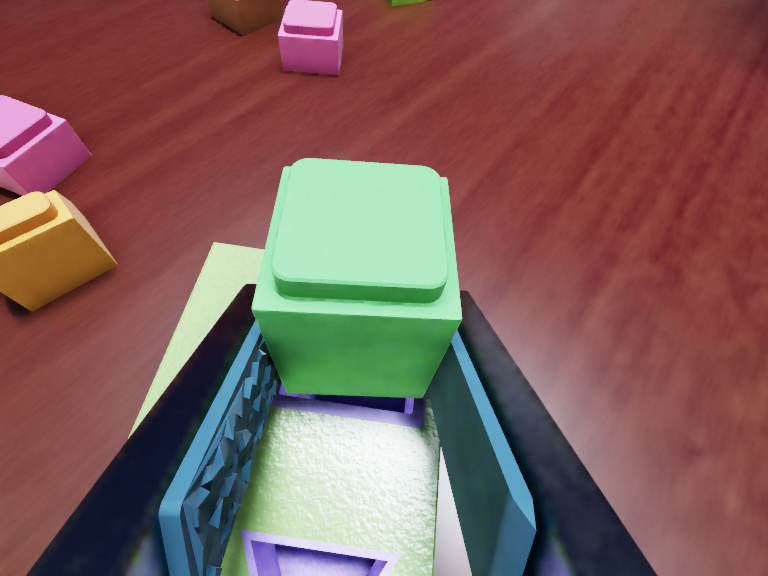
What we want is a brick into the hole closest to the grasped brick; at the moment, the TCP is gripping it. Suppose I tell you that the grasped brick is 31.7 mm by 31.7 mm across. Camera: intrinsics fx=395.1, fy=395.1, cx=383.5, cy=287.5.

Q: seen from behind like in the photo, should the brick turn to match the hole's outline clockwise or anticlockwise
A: clockwise
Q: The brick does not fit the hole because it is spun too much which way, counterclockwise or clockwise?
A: counterclockwise
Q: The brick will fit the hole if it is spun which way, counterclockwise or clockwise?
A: clockwise
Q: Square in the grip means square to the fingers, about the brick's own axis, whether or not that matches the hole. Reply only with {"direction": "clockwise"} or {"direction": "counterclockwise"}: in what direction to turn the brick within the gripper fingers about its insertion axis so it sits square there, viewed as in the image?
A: {"direction": "counterclockwise"}
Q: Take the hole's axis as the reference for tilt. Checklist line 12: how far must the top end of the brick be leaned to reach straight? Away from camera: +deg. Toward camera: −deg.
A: -3°
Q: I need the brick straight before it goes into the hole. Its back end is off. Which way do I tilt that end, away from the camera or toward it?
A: Toward the camera.
